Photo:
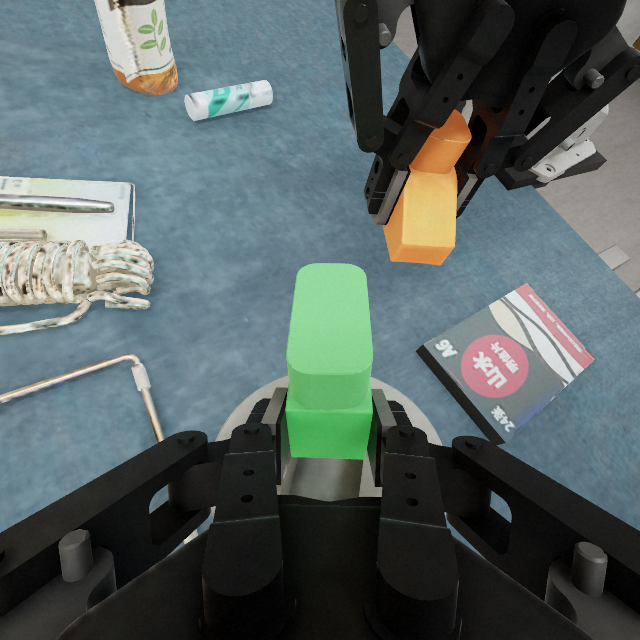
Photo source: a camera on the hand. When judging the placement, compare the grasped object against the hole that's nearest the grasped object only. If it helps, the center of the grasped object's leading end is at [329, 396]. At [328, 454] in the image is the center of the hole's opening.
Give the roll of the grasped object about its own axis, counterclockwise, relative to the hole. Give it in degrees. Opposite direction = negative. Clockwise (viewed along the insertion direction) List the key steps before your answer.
Across its leading end, its midline runs from [297, 395] to [362, 396]
Matched to the hole, that would run from [297, 390] to [362, 401]
So it's rolled about 9° counterclockwise
Answer: +9

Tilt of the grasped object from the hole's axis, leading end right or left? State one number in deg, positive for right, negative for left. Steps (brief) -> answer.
Leading end at [329, 396]
50 mm back along its center line: [331, 320]
If it were straight, that would be at [331, 313]
The difference has a component of 0.5 px right
At about 2.57 px/mm, that's 0.5 / 2.57 = 0.2 mm
Its tail end leans asin(0.2 / 50) = 0° that way
Answer: 0

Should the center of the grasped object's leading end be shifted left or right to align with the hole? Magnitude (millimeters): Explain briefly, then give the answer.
Leading end at [329, 396], hole at [328, 454]
Gap along the axis ≈ 29.0 mm
Pushed straight in, it lands at [329, 431]
Its miss has a component of 0.7 px right
Scale that way ≈ 1.95 px/mm
Offset = 0.7 / 1.95 = 0.4 mm
Answer: Left, 0.4 mm

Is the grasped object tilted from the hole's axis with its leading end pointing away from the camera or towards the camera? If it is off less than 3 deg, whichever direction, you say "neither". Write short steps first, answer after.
If it were straight, the grasped object would be seen about 39° from end-on
It's seen about 35° from end-on
Its tail end leans 39 - 35 = 4° towards the camera, so its leading end points away from the camera
Answer: Away

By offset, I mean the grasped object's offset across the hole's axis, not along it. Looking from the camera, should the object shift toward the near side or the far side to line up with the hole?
Near side

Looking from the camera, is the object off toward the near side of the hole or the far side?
Far side
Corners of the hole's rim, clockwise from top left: [307, 396], [370, 406], [355, 532], [273, 515]
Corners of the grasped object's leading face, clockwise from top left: [301, 346], [359, 347], [366, 460], [291, 458]
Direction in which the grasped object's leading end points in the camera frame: [0.00, 0.72, 0.69]
